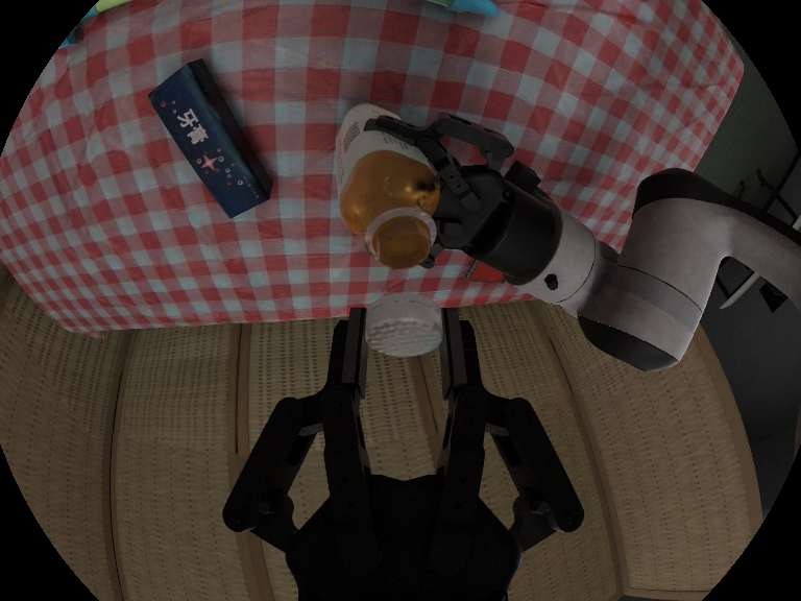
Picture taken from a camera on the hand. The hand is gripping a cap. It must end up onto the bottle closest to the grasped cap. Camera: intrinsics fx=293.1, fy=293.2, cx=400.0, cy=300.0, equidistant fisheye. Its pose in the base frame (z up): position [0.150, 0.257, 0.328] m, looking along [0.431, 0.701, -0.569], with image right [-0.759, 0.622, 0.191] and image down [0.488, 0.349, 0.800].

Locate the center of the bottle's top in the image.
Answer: (405, 251)
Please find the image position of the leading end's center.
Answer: (403, 315)
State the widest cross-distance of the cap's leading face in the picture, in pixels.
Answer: 75 px
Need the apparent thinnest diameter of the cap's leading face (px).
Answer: 42 px
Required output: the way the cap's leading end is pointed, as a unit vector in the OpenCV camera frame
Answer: [0.00, -0.80, 0.59]
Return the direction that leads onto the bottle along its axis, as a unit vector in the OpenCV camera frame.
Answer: [-0.19, -0.80, 0.57]
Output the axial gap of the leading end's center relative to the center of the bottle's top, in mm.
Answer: 37.9 mm
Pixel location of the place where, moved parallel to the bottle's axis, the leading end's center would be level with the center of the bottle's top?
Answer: (390, 258)
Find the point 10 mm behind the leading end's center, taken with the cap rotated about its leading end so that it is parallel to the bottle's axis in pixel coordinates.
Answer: (408, 334)
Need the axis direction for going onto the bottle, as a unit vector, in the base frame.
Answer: [0.00, 0.00, -1.00]
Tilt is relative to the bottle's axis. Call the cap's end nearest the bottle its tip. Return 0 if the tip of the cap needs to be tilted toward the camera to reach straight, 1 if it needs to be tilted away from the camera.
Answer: 0
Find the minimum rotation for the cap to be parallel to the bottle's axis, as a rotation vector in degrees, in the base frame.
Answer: [-8, -8, 0]
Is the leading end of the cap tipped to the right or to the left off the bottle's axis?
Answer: right
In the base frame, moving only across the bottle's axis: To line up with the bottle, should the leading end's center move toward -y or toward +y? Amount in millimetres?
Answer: +y, 2.4 mm
